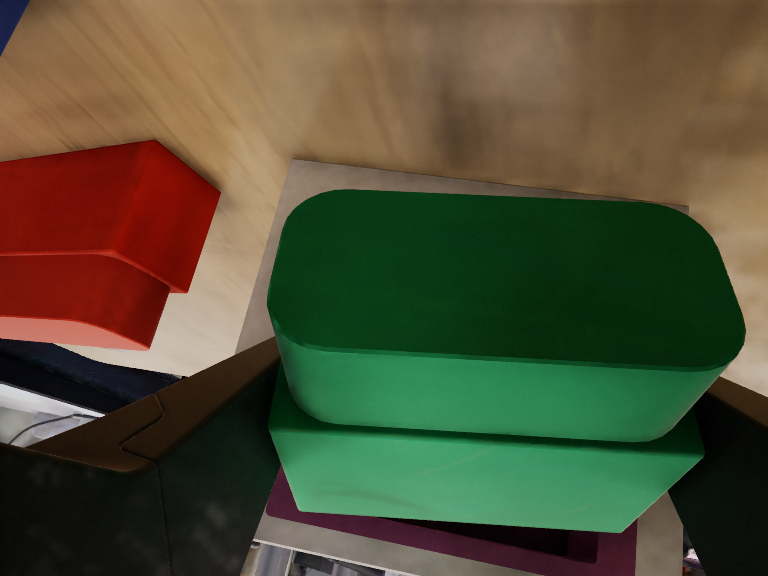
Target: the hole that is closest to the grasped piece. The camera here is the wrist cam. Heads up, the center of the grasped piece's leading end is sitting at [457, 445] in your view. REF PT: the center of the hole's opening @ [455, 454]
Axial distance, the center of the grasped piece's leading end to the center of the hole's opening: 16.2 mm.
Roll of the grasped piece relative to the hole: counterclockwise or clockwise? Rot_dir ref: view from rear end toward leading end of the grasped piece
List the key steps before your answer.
Across its leading end, its midline runs from [308, 436] to [610, 455]
Matched to the hole, that would run from [312, 417] to [612, 475]
So it's rolled about 8° counterclockwise
So: Counterclockwise
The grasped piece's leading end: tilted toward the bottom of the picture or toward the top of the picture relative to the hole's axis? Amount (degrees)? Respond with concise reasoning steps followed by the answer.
Leading end at [457, 445]
50 mm back along its center line: [490, 304]
If it were straight, that would be at [468, 399]
The difference has a component of 98.4 px toward the top of the picture
At about 7.07 px/mm, that's 98.4 / 7.07 = 13.9 mm
Its rear end leans asin(13.9 / 50) = 16° that way, so its leading end points toward the bottom of the picture
So: Down, 16°
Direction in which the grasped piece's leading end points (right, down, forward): [0.00, 0.61, 0.79]
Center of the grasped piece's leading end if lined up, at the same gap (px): [457, 446]
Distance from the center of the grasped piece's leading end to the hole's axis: 0.2 mm
